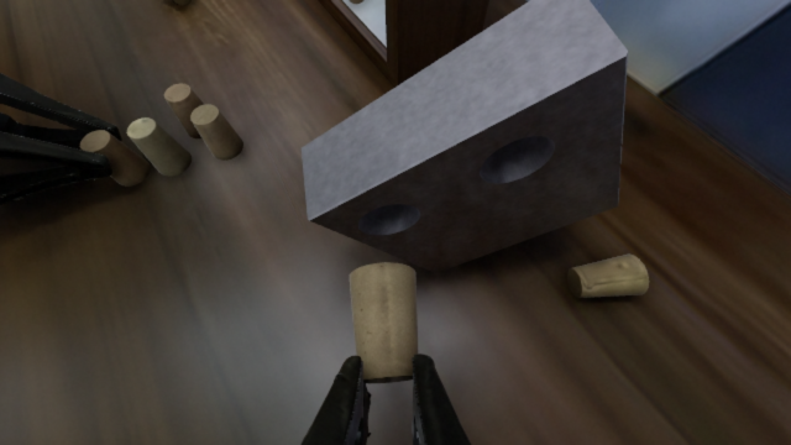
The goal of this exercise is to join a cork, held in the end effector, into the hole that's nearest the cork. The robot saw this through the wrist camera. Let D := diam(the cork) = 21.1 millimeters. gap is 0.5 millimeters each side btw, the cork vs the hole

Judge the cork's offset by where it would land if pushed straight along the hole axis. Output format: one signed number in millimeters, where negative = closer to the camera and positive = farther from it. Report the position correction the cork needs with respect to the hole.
2.0
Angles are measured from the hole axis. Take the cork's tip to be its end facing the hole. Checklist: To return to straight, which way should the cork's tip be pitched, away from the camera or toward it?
The tip should be pitched 4° toward the camera.
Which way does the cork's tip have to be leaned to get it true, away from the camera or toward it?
Toward
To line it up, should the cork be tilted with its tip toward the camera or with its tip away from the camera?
Tilt it 4° with its tip toward the camera.
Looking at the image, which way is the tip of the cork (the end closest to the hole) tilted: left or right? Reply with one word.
right
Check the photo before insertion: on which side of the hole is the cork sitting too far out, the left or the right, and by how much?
The left, 5.8 mm
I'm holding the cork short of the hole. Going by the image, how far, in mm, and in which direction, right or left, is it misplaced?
5.8 mm, left
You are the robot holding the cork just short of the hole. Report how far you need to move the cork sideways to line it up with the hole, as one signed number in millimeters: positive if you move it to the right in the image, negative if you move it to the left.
+5.8 mm
